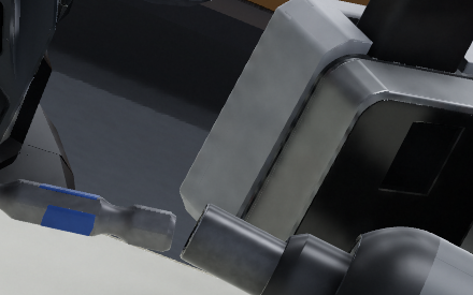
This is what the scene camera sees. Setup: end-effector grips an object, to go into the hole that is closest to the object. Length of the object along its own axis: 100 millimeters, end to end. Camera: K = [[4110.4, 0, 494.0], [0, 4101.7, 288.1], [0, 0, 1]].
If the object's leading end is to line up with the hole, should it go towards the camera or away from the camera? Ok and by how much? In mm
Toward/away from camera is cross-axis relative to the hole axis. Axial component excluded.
Hard to tell from this view: somewhere between 2.0 mm towards and 20.0 mm away. A closer look or another angle would help.
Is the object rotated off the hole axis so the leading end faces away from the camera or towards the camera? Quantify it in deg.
0°
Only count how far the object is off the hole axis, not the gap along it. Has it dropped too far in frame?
Yes
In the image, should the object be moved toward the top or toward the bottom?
Top
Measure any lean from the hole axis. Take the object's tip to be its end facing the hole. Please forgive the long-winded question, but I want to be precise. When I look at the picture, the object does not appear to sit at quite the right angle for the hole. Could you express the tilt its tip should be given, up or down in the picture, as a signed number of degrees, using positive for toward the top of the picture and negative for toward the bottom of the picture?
-15°
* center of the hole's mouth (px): (193, 230)
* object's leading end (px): (173, 233)
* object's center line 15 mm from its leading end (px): (82, 213)
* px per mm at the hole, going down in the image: 6.1
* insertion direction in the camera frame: [0.88, 0.46, 0.10]
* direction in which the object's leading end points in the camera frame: [0.97, 0.21, 0.10]
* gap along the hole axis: 2.9 mm
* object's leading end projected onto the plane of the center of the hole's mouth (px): (189, 241)
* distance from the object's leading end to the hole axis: 7.7 mm
